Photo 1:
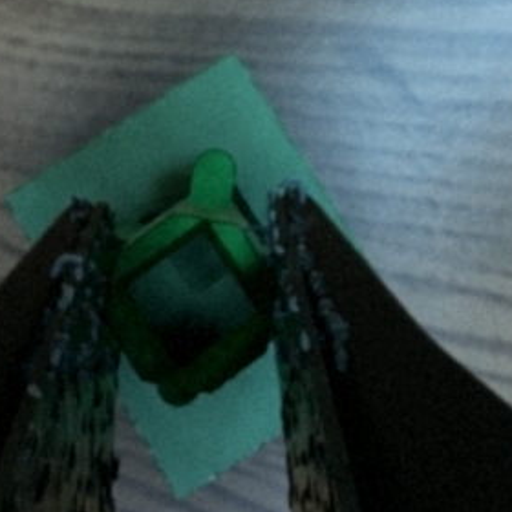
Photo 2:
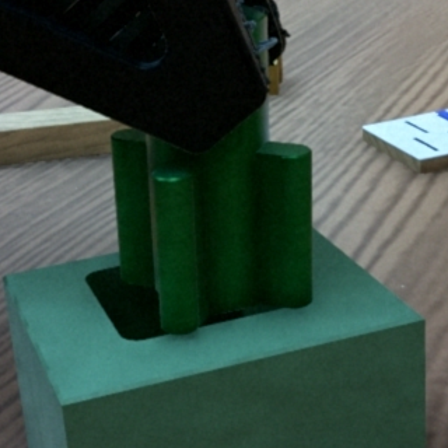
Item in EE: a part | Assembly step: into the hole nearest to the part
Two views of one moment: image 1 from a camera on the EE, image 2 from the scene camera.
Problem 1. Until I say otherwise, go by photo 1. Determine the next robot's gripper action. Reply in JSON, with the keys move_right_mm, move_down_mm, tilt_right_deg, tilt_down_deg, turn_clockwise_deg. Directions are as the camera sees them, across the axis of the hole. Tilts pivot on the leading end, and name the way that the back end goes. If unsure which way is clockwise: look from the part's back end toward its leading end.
{"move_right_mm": -0.8, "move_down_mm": 5.5, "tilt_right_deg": 0, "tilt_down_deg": 2, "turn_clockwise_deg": 3}
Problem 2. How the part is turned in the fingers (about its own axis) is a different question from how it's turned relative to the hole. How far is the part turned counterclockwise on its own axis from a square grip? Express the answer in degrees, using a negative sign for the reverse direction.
32
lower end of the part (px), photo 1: (202, 252)
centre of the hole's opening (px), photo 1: (197, 284)
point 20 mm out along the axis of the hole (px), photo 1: (192, 312)
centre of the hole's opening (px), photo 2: (183, 288)
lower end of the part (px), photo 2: (213, 288)
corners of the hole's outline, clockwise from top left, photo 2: (80, 273), (233, 241), (297, 305), (125, 344)
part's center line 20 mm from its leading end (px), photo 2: (209, 176)
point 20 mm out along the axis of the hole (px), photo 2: (173, 178)
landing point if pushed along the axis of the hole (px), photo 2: (214, 292)
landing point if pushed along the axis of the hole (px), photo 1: (202, 251)
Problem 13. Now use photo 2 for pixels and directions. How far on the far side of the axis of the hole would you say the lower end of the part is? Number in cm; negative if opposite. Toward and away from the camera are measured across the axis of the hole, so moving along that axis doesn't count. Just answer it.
-0.2
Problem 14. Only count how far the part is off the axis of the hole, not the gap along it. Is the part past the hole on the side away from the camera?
No
